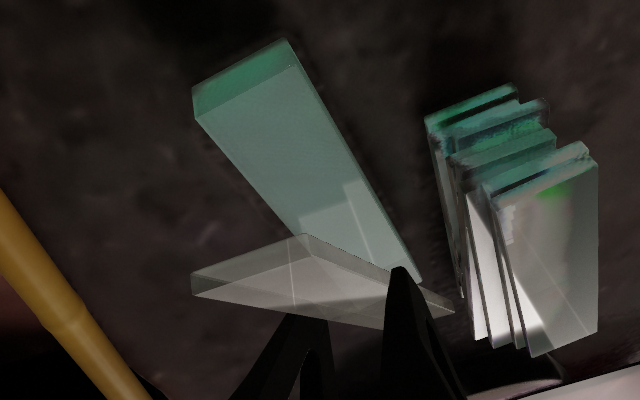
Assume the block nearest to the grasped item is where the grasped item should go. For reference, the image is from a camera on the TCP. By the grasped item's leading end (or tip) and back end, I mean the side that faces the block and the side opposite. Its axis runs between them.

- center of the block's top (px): (334, 218)
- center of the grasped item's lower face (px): (358, 290)
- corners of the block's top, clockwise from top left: (191, 118), (295, 61), (424, 281), (357, 311)
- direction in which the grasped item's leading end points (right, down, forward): [-0.19, -0.91, 0.38]
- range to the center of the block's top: 18.1 cm
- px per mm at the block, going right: 3.0
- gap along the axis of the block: 32.0 mm
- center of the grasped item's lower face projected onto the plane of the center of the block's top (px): (331, 212)
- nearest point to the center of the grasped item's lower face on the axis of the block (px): (361, 296)
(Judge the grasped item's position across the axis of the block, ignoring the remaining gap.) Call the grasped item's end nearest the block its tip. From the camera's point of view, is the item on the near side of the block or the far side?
The near side.
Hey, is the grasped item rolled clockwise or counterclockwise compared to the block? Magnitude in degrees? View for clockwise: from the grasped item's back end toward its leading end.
6.8° counterclockwise
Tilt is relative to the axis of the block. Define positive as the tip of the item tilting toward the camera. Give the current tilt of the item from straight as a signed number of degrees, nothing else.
19.8
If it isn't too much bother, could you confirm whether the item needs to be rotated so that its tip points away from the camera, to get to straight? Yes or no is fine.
Yes
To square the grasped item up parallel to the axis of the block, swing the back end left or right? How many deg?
6.7° right
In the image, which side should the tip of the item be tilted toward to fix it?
Left
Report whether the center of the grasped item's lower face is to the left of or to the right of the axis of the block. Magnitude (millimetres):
0.3 mm left
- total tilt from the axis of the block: 20.8°
